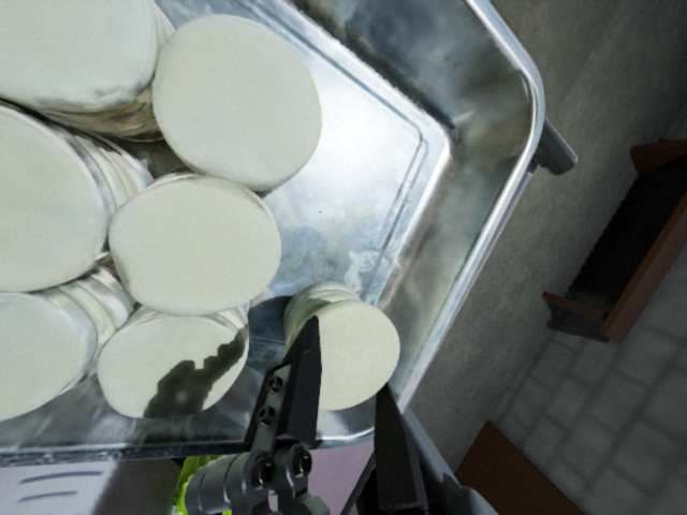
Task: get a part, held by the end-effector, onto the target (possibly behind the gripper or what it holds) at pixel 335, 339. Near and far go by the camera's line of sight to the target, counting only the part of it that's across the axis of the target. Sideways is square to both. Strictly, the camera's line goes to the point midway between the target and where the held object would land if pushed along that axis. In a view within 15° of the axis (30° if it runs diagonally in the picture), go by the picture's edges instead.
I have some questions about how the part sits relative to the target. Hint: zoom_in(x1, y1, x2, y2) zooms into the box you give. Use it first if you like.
zoom_in(200, 240, 430, 470)
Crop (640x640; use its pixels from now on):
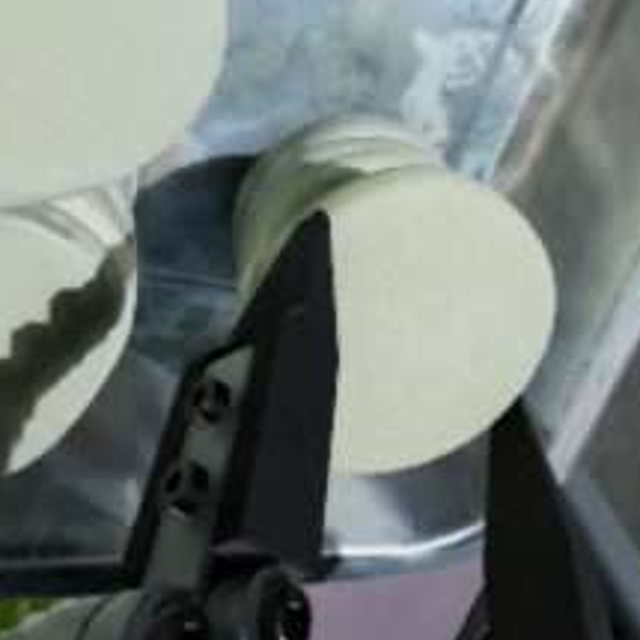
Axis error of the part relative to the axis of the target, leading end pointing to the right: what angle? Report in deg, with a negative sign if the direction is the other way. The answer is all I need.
1
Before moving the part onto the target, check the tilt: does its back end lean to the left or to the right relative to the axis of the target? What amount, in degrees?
1° left
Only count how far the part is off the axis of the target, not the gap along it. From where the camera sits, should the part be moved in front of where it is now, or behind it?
behind
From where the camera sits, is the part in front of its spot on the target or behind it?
in front
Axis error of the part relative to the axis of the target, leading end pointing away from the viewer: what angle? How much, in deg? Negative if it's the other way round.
0
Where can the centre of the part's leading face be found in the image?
[401, 311]
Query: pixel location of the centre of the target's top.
[376, 277]
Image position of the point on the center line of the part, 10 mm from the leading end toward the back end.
[417, 341]
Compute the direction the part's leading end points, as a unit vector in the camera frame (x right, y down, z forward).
[-0.34, -0.26, 0.90]
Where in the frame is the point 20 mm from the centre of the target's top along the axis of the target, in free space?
[400, 321]
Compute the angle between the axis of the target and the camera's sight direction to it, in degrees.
40
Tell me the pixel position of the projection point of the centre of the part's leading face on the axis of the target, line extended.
[421, 363]
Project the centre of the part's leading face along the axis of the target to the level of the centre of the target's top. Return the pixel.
[358, 231]
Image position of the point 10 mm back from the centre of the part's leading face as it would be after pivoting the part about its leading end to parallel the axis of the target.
[417, 340]
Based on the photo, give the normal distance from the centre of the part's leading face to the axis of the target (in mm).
17
